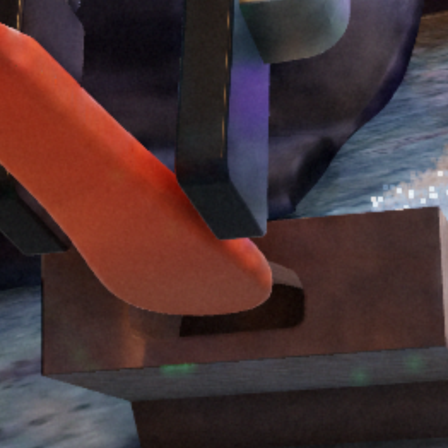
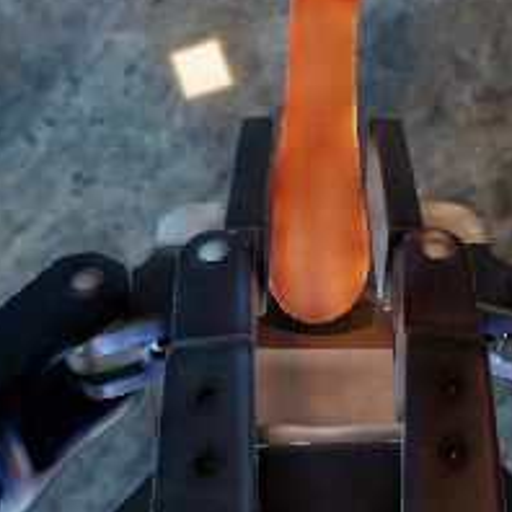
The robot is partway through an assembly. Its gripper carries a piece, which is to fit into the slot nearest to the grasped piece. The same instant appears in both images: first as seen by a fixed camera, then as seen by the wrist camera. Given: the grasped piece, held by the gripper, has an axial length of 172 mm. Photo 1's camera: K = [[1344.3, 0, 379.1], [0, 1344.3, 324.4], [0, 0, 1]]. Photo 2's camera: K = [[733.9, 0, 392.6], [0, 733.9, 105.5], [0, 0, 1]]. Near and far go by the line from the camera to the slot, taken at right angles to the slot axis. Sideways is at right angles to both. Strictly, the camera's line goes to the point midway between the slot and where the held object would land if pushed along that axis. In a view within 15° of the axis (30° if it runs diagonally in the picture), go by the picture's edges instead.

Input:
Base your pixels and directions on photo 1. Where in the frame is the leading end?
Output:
(218, 292)

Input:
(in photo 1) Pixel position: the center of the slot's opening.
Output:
(215, 293)

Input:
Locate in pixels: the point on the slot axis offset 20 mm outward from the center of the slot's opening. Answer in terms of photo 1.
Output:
(174, 268)

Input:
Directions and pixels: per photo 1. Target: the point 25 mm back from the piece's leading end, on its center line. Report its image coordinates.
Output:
(168, 247)

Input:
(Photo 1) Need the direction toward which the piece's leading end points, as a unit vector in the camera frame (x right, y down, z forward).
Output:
[0.18, 0.24, 0.95]

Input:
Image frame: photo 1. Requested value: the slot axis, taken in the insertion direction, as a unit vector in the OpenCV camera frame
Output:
[0.19, 0.16, 0.97]

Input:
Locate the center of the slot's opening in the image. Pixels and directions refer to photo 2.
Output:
(317, 317)

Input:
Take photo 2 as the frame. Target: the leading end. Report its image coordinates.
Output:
(314, 313)

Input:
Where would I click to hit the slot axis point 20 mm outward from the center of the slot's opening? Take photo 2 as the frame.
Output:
(322, 249)

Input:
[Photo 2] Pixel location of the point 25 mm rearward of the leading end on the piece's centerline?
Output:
(319, 232)

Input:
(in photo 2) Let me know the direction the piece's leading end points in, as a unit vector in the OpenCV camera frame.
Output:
[-0.09, 0.88, 0.46]

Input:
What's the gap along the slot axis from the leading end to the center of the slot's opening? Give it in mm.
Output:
1 mm

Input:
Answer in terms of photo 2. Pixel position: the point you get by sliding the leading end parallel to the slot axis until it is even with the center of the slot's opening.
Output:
(314, 316)

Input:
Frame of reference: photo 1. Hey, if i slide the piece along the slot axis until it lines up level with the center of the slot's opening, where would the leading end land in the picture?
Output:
(220, 293)

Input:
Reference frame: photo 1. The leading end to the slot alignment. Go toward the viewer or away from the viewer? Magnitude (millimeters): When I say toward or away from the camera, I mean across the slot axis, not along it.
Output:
1 mm away

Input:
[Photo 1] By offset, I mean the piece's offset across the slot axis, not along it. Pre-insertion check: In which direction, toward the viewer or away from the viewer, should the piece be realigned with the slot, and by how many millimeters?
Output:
Away from the viewer, 1 mm

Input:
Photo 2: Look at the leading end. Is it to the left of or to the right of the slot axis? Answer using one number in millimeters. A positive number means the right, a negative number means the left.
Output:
-1
